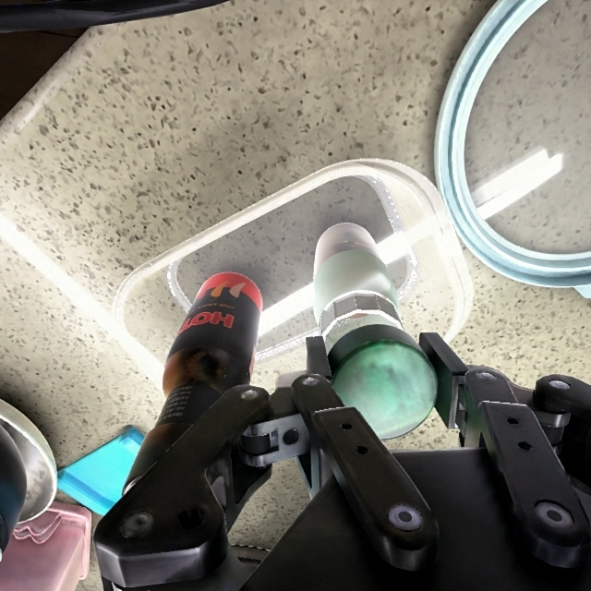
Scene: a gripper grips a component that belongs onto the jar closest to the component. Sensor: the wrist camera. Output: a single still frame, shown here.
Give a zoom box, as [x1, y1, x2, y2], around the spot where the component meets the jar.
[290, 260, 490, 460]
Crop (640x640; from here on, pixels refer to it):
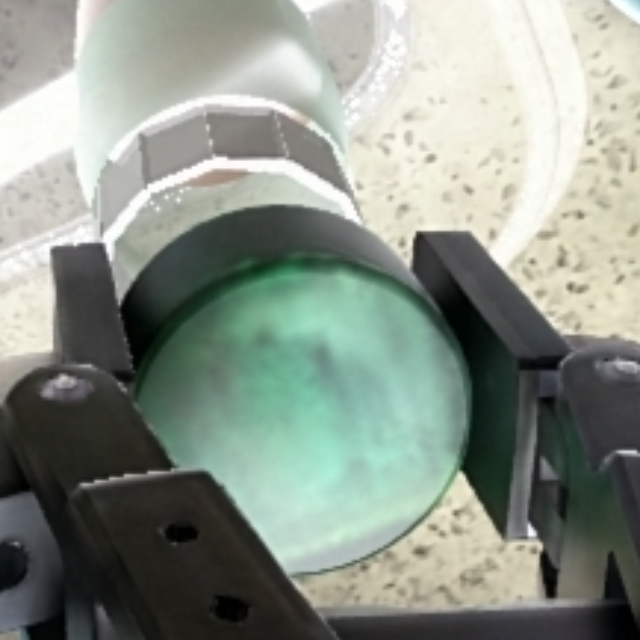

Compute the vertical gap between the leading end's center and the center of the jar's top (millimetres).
8.2

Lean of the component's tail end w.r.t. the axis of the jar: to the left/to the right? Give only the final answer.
Right

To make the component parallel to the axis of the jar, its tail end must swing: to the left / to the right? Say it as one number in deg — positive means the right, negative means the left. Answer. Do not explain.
-5

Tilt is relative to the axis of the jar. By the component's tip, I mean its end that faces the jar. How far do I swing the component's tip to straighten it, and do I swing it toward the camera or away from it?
11°, toward the camera

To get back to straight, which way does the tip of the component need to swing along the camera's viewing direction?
Toward the camera

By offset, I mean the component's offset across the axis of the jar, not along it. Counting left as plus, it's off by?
-2.2 mm

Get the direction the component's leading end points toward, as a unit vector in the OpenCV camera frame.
[-0.01, -0.29, 0.96]

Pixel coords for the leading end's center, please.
(268, 357)

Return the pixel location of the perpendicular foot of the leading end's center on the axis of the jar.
(241, 315)

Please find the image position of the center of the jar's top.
(234, 276)

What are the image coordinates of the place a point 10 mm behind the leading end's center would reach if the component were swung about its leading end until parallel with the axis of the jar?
(280, 412)

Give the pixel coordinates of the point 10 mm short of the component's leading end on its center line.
(284, 397)

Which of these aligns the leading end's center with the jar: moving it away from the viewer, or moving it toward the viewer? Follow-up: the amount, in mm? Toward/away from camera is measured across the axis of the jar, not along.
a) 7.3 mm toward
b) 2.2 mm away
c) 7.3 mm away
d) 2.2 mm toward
a

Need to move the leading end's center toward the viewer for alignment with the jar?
Yes
